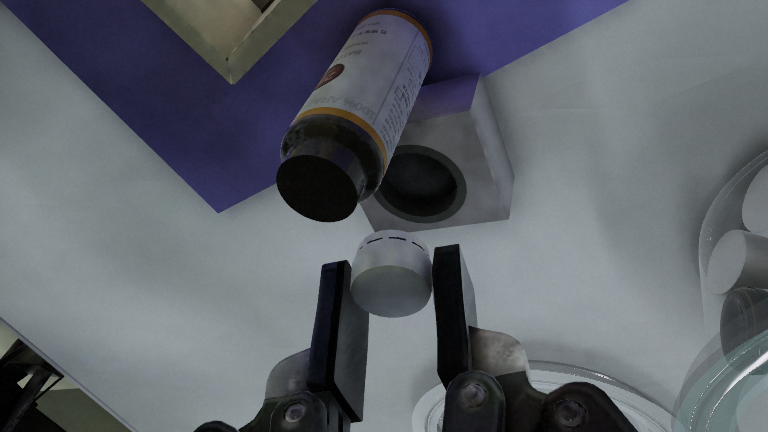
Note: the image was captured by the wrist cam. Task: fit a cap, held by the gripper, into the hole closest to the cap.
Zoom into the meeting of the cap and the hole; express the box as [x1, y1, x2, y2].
[310, 100, 520, 310]
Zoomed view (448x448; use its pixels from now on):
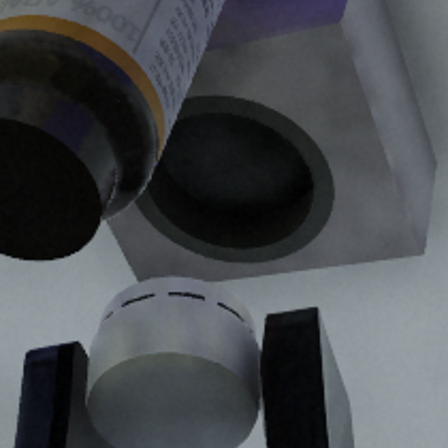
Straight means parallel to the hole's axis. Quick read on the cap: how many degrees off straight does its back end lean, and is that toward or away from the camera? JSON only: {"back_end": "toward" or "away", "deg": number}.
{"back_end": "toward", "deg": 3}
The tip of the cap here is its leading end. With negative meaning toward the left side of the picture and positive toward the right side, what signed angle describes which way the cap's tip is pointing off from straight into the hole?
-10°
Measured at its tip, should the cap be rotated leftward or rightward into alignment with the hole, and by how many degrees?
Rightward, 10°
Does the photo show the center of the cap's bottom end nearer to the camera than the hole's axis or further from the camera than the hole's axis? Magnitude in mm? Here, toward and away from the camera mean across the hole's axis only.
Further, 2.6 mm
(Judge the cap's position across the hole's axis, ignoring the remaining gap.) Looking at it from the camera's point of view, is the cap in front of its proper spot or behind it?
behind
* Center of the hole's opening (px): (227,183)
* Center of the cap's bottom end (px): (177,333)
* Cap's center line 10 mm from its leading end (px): (173,391)
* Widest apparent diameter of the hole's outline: 173 px
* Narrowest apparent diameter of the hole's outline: 131 px
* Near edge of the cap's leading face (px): (194,277)
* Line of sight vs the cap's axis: 46 deg
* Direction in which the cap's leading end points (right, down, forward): [0.06, -0.66, 0.74]
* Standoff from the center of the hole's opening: 28.6 mm
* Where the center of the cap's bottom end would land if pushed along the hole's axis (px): (222,196)
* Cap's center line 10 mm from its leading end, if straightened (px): (158,390)
